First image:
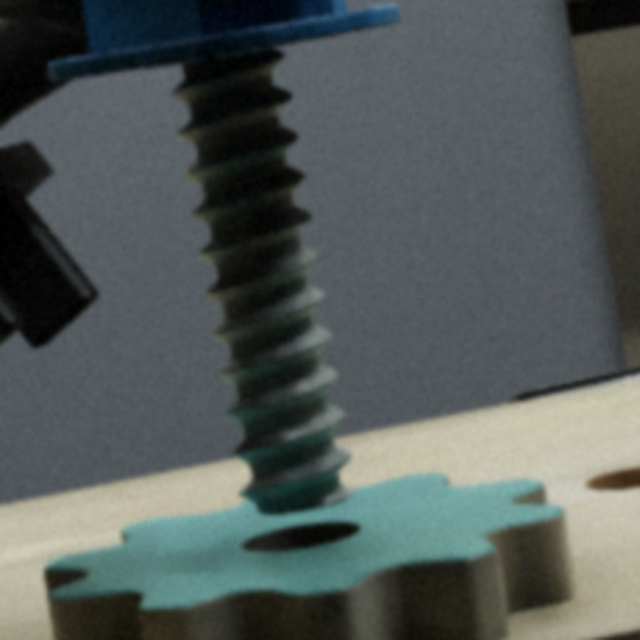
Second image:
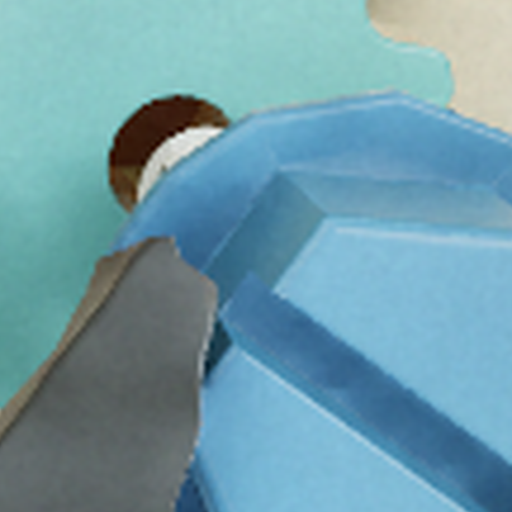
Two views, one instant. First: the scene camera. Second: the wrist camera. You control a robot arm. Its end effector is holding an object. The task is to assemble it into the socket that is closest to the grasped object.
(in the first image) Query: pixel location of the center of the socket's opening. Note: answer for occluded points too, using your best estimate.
[300, 536]

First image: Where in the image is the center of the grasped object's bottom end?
[302, 506]

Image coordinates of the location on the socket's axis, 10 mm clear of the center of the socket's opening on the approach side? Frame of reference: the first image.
[285, 439]

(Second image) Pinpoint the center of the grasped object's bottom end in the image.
[199, 185]

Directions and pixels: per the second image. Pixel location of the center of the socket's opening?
[175, 163]

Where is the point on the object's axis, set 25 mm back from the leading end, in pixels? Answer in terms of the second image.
[270, 264]

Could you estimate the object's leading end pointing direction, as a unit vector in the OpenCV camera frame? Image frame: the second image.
[-0.20, -0.07, 0.98]

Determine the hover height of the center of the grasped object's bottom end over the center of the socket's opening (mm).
3

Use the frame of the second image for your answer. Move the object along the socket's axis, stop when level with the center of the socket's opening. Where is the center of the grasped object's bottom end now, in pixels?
[190, 174]

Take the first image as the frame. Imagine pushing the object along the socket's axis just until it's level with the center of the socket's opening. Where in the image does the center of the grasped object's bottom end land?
[307, 538]

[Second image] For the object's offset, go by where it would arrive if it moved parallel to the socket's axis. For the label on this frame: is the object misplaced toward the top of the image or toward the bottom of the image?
Bottom

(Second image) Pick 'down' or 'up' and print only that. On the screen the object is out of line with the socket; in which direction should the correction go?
up

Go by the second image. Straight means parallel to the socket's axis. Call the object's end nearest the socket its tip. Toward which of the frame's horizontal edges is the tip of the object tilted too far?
Toward the bottom edge

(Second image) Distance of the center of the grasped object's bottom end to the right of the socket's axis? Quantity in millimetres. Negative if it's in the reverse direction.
1

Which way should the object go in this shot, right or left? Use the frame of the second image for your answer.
It should go left.

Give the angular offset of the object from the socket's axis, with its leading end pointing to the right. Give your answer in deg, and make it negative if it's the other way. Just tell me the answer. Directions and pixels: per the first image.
1

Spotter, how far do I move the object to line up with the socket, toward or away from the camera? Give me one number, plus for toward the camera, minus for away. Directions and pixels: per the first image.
-2 mm

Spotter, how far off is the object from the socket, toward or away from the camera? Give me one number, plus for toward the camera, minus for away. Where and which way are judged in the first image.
+2 mm
